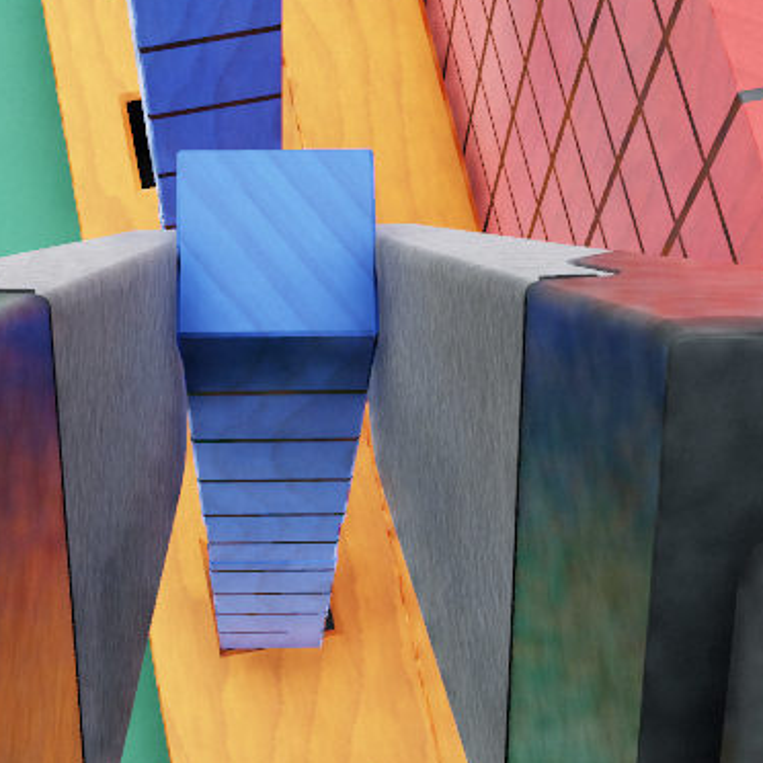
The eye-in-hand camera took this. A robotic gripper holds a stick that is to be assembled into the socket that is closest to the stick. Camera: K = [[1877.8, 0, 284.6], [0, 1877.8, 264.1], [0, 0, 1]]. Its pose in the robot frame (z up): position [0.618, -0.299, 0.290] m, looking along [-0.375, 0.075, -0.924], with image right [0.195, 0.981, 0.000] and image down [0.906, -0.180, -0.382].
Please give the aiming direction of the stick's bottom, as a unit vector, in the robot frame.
[-0.04, 0.00, -1.00]

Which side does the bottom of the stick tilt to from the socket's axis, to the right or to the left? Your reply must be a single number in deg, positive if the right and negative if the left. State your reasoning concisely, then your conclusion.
Bottom at (270, 598)
50 mm back along its center line: (271, 520)
If it were straight, that would be at (267, 503)
The difference has a component of 4.3 px to the right
At about 8.7 px/mm, that's 4.3 / 8.7 = 0.5 mm
Its back end leans asin(0.5 / 50) = 1° that way, so its bottom points to the left
=> -1

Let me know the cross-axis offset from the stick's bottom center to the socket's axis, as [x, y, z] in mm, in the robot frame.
[-2.0, 0.4, 0.0]

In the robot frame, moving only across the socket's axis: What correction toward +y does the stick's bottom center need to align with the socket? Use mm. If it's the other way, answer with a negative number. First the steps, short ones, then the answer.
Move to the right ≈ 0.0 mm, along [0.19, 0.98, 0.00]
Move toward the bottom of the picture ≈ -2.1 mm, along [0.98, -0.19, 0.00]
y: 0.0 × 0.98 + -2.1 × -0.19 = 0.4 mm
=> +0.4

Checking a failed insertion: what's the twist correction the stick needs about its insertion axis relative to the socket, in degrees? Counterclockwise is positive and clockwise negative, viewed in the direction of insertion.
10°

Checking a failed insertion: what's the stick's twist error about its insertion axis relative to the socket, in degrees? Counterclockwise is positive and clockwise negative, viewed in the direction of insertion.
-10°

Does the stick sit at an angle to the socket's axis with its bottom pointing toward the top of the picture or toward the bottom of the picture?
up

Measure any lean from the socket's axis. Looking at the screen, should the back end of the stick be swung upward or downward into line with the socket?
upward

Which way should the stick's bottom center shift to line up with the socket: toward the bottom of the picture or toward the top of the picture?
up

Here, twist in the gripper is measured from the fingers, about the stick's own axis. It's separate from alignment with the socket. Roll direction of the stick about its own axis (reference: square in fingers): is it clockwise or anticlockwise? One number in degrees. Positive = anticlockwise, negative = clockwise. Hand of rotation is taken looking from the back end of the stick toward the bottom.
-1

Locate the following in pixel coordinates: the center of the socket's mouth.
(270, 584)

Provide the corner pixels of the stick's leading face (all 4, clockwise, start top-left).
(220, 548), (319, 547), (321, 647), (220, 649)

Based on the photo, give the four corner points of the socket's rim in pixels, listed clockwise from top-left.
(202, 539), (315, 517), (339, 630), (223, 653)

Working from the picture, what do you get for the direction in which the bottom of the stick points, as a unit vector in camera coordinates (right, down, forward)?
[-0.01, 0.35, 0.94]

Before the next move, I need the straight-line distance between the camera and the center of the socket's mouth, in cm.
26.8 cm

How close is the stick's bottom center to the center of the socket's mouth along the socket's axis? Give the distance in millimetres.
Hard to tell from nearly end-on: about 0 to 10 mm. A look from the side would help.

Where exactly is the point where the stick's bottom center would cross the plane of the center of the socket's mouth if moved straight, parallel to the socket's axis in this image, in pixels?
(270, 599)
